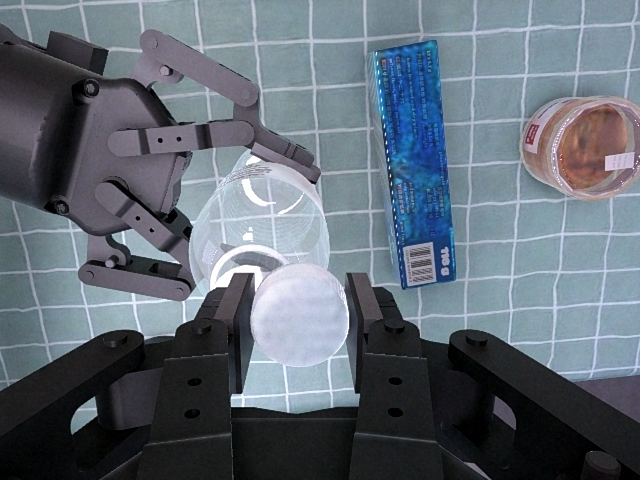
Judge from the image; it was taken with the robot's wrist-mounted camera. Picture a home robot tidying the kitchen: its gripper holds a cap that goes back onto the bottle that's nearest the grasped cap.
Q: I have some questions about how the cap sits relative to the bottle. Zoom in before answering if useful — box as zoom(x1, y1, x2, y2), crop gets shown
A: zoom(170, 150, 430, 410)
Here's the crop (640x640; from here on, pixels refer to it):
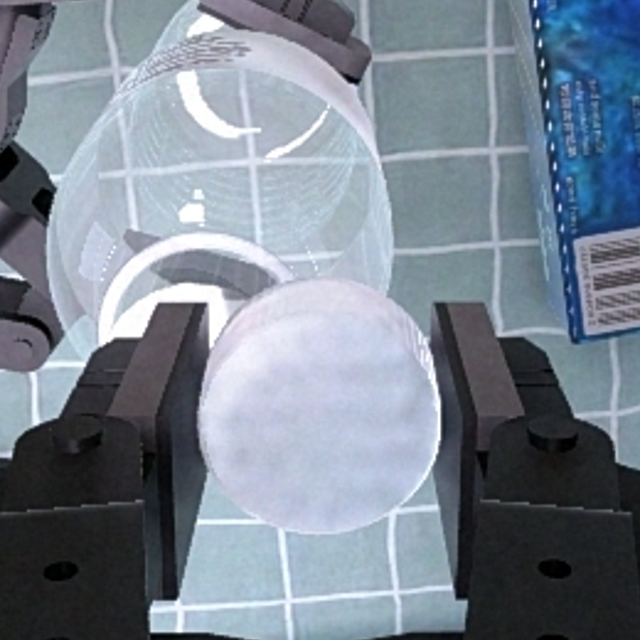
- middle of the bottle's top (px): (198, 374)
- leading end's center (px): (320, 383)
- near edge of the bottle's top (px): (205, 282)
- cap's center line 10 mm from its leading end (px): (320, 417)
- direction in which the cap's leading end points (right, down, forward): [-0.04, -0.29, 0.96]
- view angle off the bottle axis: 25°
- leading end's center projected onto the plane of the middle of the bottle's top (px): (320, 377)

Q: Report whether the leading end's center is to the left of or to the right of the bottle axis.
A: right

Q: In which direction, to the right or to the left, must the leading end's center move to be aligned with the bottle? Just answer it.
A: left

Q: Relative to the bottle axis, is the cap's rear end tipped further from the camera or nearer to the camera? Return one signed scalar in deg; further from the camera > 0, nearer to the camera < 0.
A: -1
